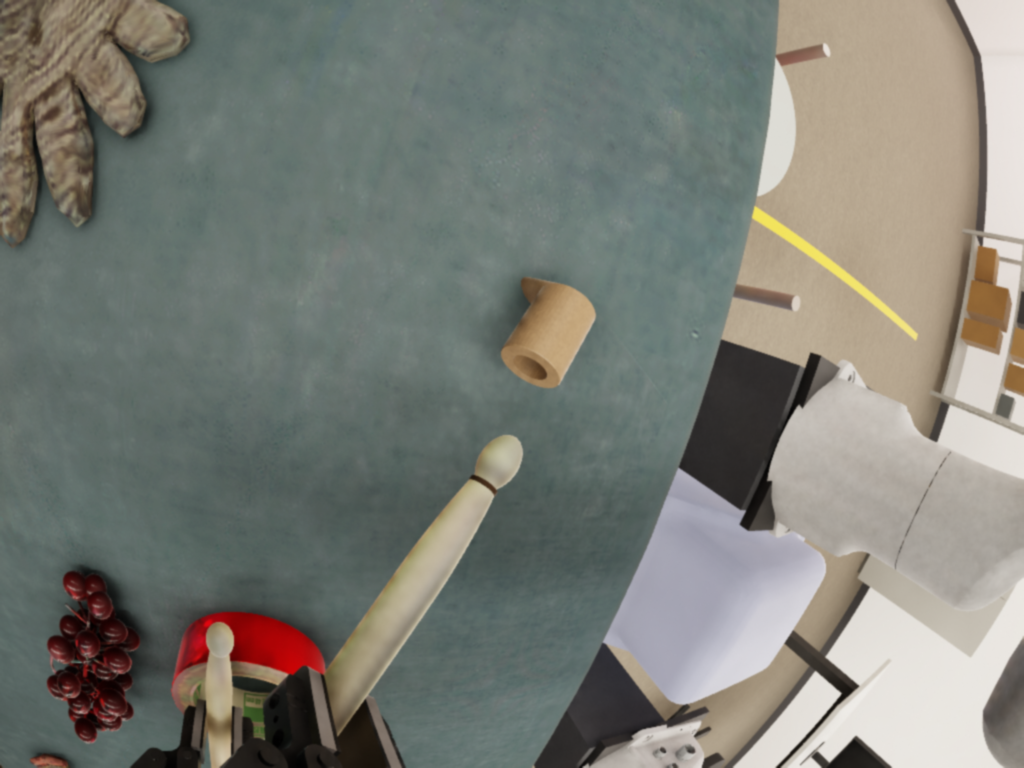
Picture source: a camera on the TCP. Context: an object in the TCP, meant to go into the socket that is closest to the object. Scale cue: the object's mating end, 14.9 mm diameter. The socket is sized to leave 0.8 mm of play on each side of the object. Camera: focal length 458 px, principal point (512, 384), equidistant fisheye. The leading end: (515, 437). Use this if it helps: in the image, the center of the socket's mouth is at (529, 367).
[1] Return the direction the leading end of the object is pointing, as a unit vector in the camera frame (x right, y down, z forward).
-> [0.52, -0.73, 0.44]

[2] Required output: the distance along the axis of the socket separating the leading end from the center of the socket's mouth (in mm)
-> 33.5 mm

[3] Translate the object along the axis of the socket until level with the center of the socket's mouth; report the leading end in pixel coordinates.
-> (554, 369)

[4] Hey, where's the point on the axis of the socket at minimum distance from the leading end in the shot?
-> (490, 432)

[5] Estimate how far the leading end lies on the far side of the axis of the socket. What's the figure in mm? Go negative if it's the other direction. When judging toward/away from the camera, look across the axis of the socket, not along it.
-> -10.2

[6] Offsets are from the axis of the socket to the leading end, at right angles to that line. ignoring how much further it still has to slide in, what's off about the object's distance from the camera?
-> it's too close

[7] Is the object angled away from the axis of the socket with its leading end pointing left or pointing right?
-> right

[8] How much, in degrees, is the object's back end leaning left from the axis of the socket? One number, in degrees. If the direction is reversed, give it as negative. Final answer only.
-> 3

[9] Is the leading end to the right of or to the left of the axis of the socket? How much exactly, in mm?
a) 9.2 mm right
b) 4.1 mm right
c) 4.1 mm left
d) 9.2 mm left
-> a

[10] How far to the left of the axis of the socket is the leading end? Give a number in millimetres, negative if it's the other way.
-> -9.2

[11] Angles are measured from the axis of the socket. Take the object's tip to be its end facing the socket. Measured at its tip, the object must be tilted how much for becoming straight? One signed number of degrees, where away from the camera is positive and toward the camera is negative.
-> -4°

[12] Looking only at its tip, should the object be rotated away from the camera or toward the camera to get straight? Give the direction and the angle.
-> Toward the camera, 4°
